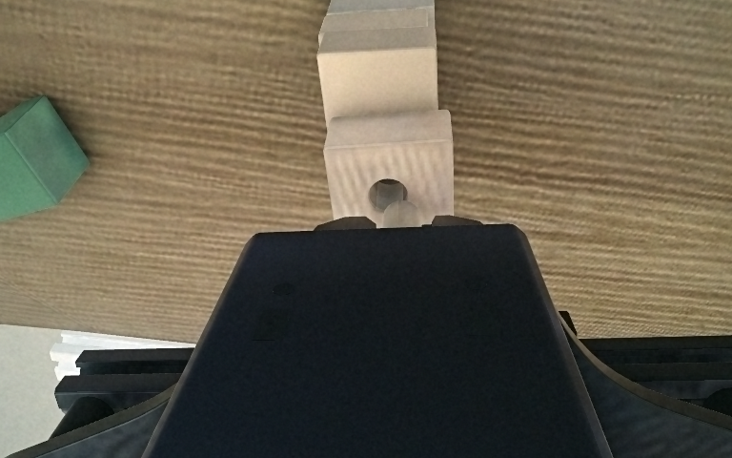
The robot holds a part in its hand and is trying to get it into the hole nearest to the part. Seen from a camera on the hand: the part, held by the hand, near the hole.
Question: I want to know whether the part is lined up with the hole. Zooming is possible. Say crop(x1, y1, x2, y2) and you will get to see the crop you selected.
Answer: crop(330, 140, 460, 270)
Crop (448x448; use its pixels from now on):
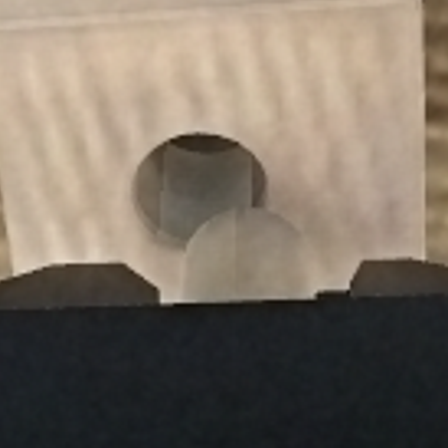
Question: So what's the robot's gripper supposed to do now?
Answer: Swing the part's tail end 15° away from the camera, pivoting on its leading end. Move the part 4 mm left and 4 mm towards the camera. Then slide it straight in.
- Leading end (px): (247, 266)
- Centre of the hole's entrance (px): (201, 194)
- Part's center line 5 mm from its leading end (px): (247, 292)
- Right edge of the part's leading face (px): (312, 269)
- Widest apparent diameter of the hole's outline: 135 px
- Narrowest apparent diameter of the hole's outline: 112 px
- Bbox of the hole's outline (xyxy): [133, 137, 268, 250]
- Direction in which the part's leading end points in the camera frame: [0.05, -0.37, 0.93]
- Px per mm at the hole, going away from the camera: 11.7
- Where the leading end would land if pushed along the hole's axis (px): (248, 238)
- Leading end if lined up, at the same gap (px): (199, 222)
